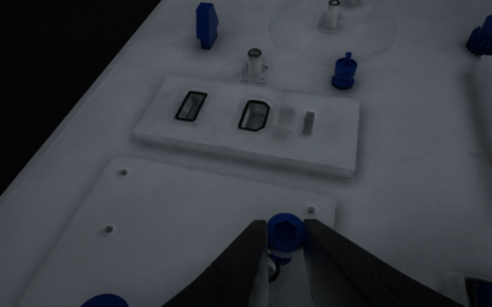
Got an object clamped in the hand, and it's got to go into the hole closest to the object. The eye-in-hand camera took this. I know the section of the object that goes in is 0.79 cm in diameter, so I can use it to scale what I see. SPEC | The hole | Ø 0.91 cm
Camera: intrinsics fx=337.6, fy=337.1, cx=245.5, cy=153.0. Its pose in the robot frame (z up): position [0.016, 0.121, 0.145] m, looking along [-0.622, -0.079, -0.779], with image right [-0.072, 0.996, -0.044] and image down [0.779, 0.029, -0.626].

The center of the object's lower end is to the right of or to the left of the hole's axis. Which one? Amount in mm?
right, 6.5 mm

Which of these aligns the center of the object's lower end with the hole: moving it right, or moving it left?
left

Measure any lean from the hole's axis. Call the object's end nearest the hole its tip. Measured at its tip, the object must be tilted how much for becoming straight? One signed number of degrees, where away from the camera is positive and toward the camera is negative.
-8°

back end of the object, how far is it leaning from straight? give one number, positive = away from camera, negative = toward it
-8°

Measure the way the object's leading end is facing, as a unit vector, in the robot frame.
[-0.14, -0.01, -0.99]

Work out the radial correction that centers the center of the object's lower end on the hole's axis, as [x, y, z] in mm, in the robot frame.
[2.6, -6.6, 0.0]

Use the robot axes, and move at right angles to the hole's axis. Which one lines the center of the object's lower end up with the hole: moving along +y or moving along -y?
-y

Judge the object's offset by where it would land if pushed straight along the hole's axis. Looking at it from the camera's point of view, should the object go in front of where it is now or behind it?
front

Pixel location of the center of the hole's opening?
[263, 267]

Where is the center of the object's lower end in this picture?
[281, 254]

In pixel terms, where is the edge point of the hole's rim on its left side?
[251, 266]

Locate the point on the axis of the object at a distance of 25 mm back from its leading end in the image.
[285, 234]

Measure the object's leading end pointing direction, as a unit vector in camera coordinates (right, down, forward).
[0.05, 0.51, 0.86]

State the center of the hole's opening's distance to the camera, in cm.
13.8 cm

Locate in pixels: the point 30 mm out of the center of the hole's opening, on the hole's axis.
[263, 232]

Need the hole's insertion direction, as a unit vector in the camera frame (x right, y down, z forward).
[0.04, 0.63, 0.78]

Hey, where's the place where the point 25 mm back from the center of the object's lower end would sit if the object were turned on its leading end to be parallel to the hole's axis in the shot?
[284, 223]

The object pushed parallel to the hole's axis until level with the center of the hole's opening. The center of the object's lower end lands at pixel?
[280, 261]
